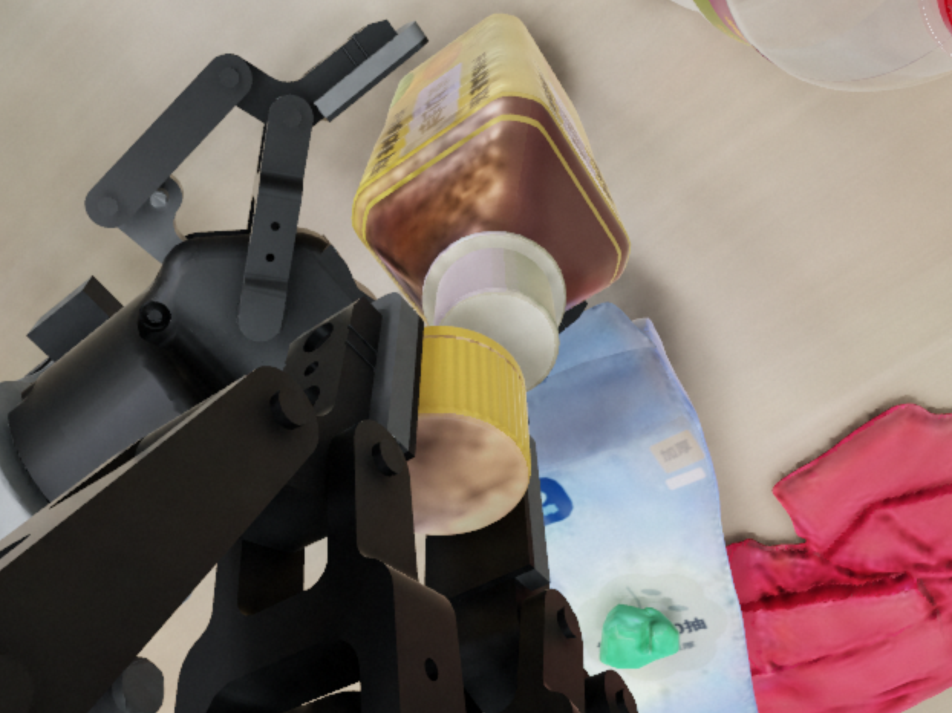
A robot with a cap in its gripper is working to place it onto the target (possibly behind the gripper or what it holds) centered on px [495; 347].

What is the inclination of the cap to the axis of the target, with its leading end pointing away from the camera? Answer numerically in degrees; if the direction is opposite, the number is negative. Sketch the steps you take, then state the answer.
If it were straight, the cap would be seen about 32° from end-on
It's seen about 42° from end-on
Its tail end leans 42 - 32 = 10° farther from the camera, so its leading end points closer to the camera
Answer: -10
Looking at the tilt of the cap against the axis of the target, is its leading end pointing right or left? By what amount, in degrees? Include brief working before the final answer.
Leading end at x=440, y=391
20 mm back along its center line: x=438, y=469
If it were straight, that would be at x=435, y=455
The difference has a component of 2.7 px right
At about 5.87 px/mm, that's 2.7 / 5.87 = 0.5 mm
Its tail end leans asin(0.5 / 20) = 1° that way, so its leading end points left
Answer: Left, 1°
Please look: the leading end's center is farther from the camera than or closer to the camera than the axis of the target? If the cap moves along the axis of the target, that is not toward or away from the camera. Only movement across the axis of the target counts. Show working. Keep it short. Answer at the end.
Leading end at x=440, y=391, target at x=495, y=347
Gap along the axis ≈ 10.9 mm
Pushed straight on, it lands at x=443, y=363
Its miss has a component of 16.6 px farther from the camera
Scale that way ≈ 4.33 px/mm
Offset = 16.6 / 4.33 = 3.8 mm
Answer: Farther
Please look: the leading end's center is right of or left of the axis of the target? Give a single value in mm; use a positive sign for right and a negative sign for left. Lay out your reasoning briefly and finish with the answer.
Leading end at x=440, y=391, target at x=495, y=347
Gap along the axis ≈ 10.9 mm
Pushed straight on, it lands at x=443, y=363
Its miss has a component of 52.3 px left
Scale that way ≈ 4.99 px/mm
Offset = 52.3 / 4.99 = 10.5 mm
Answer: -10.5
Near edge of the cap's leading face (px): x=440, y=324
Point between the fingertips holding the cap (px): x=425, y=410
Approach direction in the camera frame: [0.02, -0.49, 0.87]
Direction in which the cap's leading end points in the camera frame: [0.00, -0.62, 0.78]
